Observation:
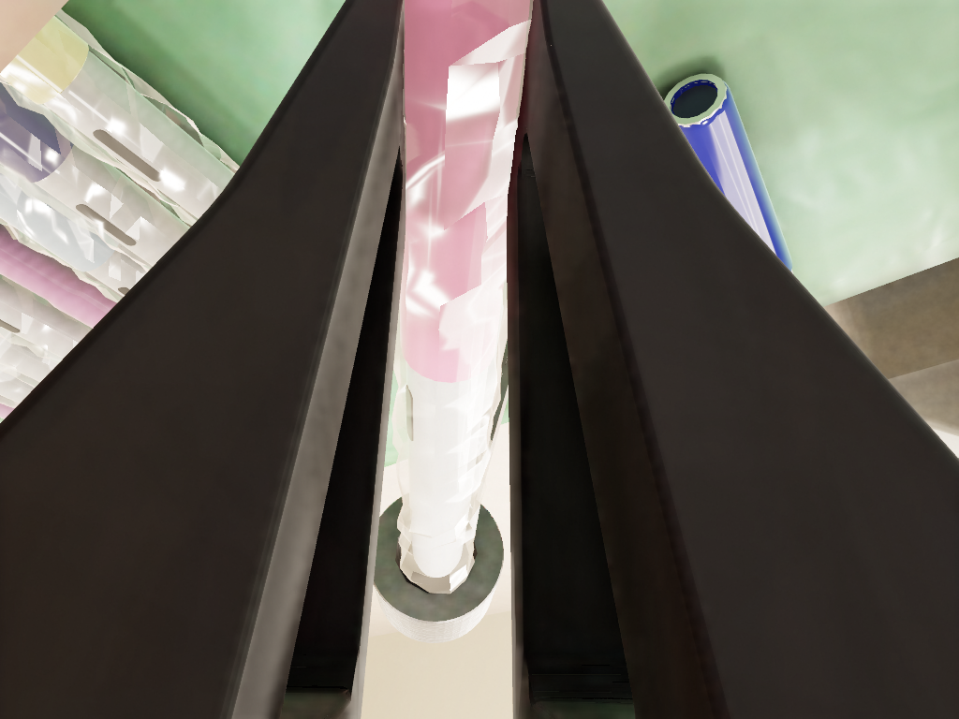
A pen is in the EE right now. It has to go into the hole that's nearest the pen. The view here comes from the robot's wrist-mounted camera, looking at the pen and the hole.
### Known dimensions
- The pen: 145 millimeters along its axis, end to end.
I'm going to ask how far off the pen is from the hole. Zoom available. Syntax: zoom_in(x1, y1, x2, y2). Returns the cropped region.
zoom_in(290, 400, 580, 690)
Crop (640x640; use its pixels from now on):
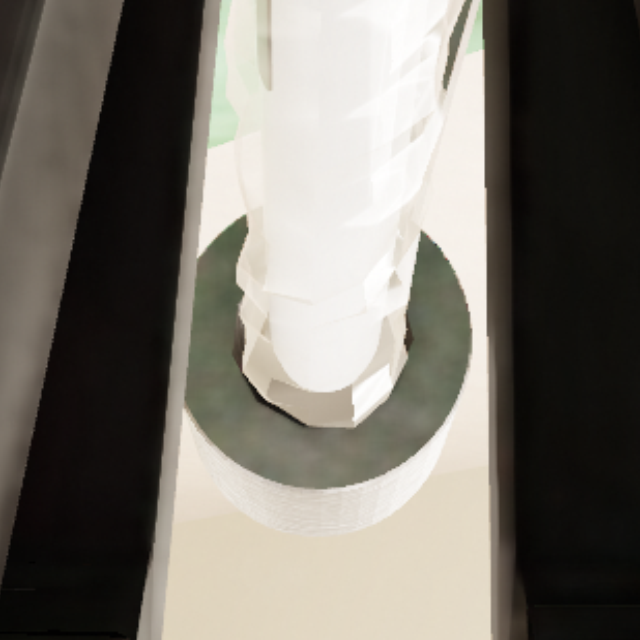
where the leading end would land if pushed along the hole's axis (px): [324, 361]
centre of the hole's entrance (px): [322, 334]
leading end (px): [324, 353]
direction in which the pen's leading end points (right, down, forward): [-0.07, 0.59, 0.80]

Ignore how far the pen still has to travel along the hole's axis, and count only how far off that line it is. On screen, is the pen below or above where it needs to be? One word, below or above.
below

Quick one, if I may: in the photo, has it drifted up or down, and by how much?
Down, 3 mm
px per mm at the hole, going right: 9.5
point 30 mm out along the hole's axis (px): [324, 249]

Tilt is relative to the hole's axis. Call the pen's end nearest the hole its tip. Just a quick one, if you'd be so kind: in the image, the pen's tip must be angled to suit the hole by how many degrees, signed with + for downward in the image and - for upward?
-7.7°

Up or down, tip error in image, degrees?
Down 7.7°
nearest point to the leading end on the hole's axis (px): [322, 325]

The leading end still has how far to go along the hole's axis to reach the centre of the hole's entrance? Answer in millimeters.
Can't tell exactly from nearly end-on: about 0 to 16 mm. A look from the side would settle it.
